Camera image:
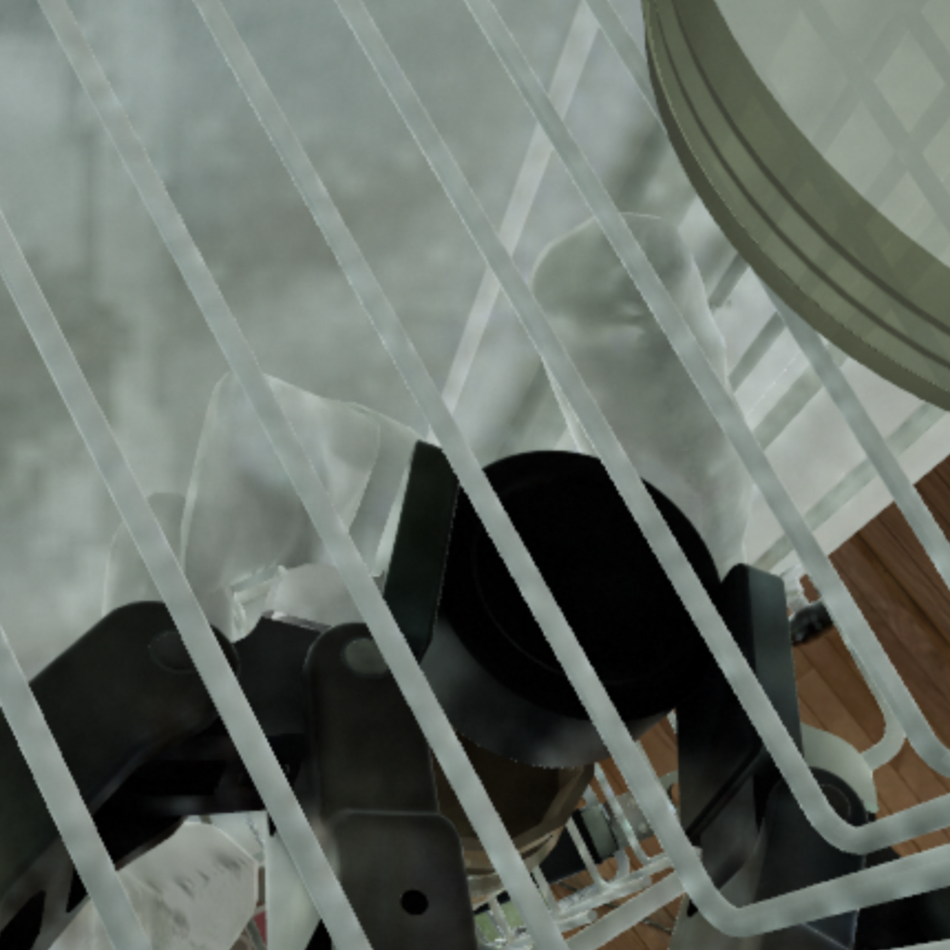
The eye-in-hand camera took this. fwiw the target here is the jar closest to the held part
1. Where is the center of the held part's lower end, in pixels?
x=540, y=634
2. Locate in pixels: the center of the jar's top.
x=484, y=735
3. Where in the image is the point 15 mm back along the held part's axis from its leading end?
x=576, y=587
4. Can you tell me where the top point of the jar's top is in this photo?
x=487, y=625
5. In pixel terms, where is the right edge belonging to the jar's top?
x=597, y=744
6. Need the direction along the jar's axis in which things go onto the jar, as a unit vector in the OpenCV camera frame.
[-0.27, 0.35, 0.90]
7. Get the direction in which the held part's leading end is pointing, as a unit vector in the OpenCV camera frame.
[-0.35, 0.44, 0.82]
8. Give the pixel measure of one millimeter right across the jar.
6.0
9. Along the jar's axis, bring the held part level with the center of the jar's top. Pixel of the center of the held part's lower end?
x=512, y=673
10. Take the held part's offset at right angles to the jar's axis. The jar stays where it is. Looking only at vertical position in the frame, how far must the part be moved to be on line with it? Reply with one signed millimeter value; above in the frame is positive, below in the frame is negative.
-11.3 mm
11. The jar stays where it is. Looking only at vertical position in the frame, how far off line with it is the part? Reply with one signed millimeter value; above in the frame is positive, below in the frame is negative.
+11.3 mm
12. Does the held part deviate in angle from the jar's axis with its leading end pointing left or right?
left
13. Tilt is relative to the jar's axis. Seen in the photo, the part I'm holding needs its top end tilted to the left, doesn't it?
Yes
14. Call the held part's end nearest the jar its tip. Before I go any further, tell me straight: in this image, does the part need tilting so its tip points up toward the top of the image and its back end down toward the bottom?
Yes
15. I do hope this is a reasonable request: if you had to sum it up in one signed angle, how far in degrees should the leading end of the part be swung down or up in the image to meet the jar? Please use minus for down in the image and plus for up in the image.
+6°
